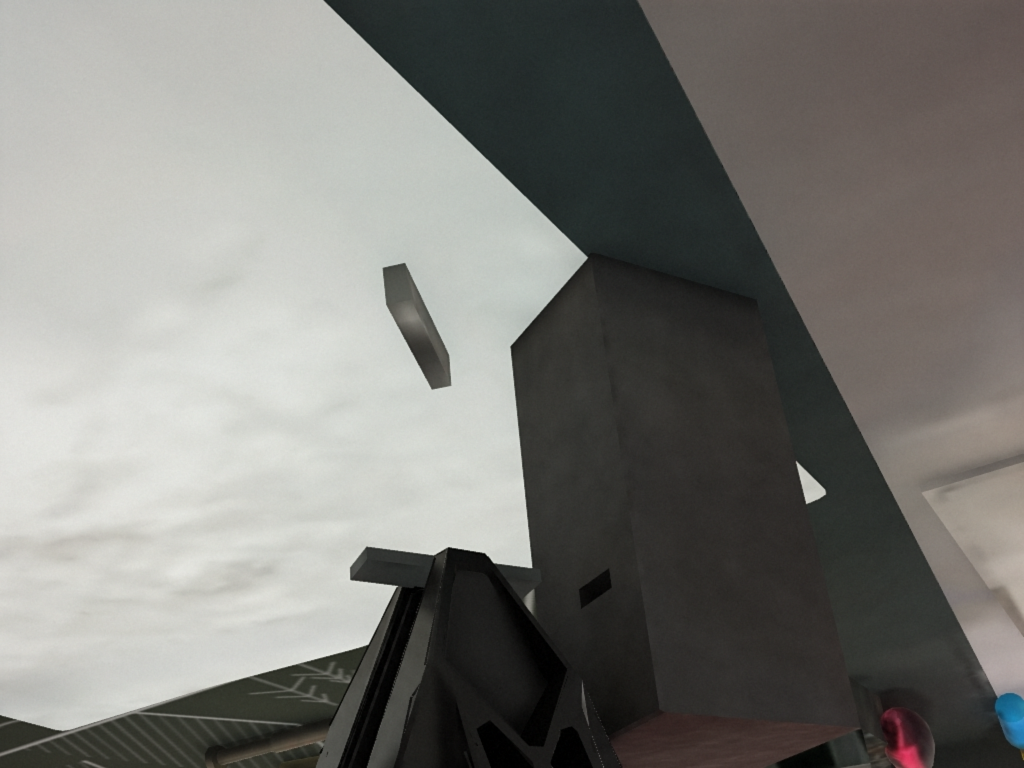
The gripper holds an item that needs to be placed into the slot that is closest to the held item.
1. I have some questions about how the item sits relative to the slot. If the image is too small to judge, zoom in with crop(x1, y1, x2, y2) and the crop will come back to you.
crop(280, 338, 710, 768)
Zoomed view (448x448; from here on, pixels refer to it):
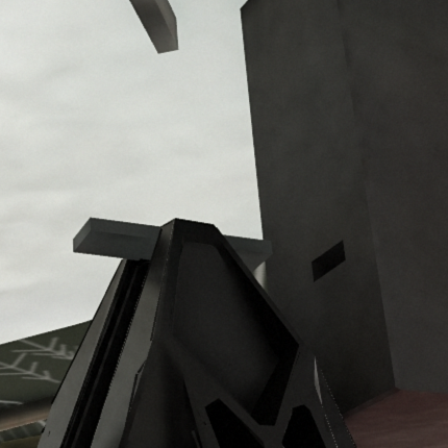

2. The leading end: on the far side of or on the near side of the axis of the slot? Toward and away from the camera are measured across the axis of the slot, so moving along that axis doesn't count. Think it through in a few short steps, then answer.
Leading end at [261, 257], slot at [328, 261]
Gap along the axis ≈ 5.7 mm
Pushed straight in, it lands at [301, 263]
Its miss has a component of 25.8 px to the far side
Scale that way ≈ 4.36 px/mm
Offset = 25.8 / 4.36 = 5.9 mm
Answer: Far side

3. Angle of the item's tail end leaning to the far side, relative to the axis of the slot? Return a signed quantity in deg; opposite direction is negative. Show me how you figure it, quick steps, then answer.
Leading end at [261, 257]
20 mm back along its center line: [108, 239]
If it were straight, that would be at [107, 237]
The difference has a component of 0.9 px to the near side
At about 3.29 px/mm, that's 0.9 / 3.29 = 0.3 mm
Its tail end leans asin(0.3 / 20) = 1° that way, so its leading end points to the far side
Answer: -1

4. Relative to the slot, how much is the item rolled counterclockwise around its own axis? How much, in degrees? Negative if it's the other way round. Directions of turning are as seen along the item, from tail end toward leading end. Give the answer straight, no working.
+2

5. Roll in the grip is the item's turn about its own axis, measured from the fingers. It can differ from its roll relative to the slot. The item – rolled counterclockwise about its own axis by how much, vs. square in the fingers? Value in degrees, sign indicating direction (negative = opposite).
0

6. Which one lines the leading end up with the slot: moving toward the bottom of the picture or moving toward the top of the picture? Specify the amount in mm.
0.7 mm up

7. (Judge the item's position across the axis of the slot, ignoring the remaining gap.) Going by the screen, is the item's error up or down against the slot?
The error is down on the screen.
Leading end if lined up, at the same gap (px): [286, 255]
